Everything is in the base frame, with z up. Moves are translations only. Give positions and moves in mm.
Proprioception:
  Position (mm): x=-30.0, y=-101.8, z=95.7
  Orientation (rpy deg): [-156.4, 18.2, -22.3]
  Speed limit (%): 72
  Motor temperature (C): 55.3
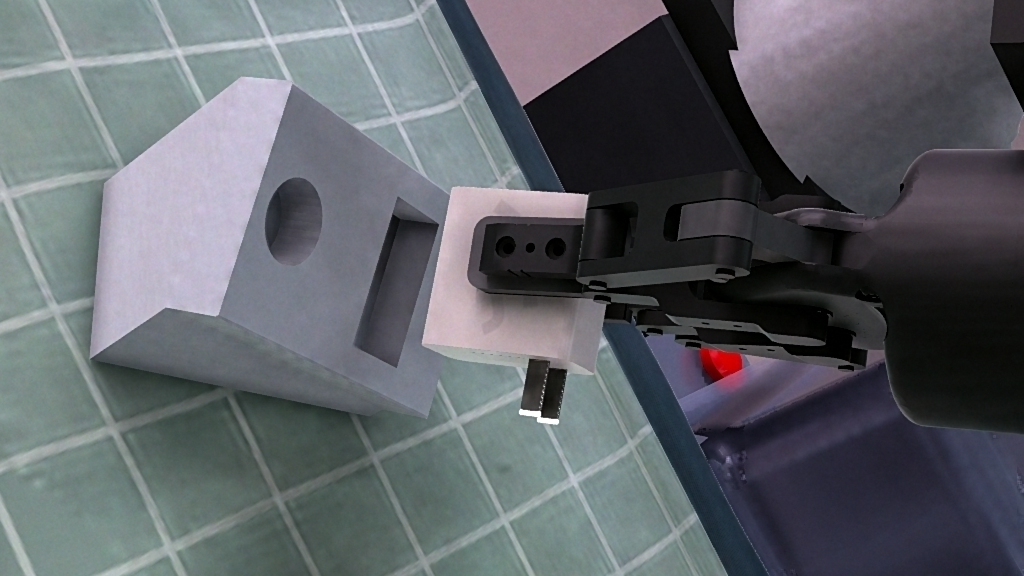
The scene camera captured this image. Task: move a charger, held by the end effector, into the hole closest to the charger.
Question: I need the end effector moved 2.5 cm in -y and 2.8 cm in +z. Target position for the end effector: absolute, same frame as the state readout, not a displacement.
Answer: x=-30.0, y=-126.8, z=123.7
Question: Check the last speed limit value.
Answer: 72%
